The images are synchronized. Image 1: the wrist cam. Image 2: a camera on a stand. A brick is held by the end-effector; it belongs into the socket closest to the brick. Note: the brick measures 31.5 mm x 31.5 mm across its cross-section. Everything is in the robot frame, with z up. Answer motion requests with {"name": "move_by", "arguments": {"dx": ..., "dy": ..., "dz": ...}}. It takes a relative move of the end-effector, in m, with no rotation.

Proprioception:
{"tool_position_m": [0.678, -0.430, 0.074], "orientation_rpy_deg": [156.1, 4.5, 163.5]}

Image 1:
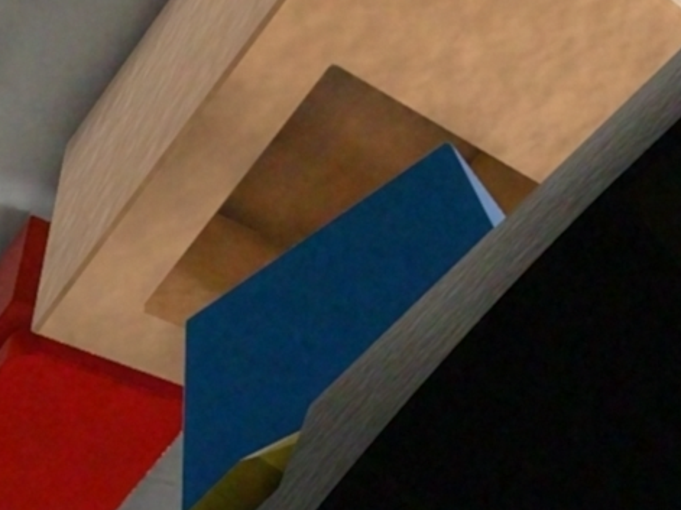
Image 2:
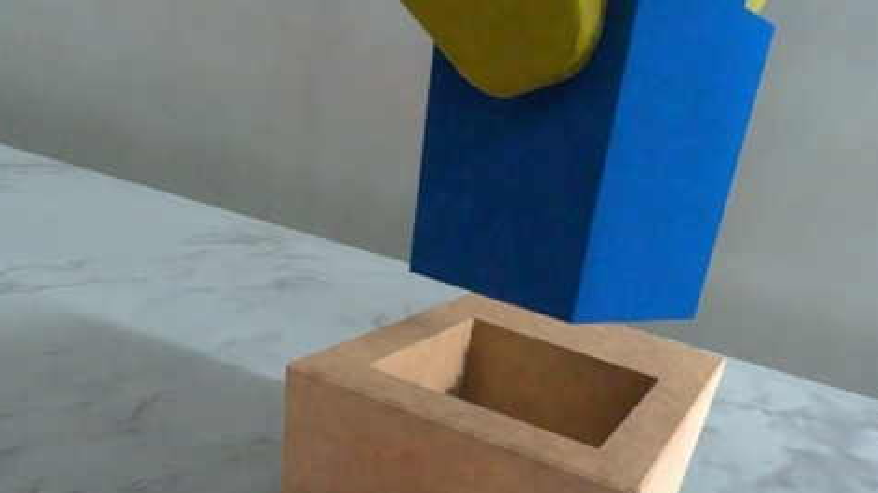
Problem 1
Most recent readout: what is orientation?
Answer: [156.1, 4.5, 163.5]
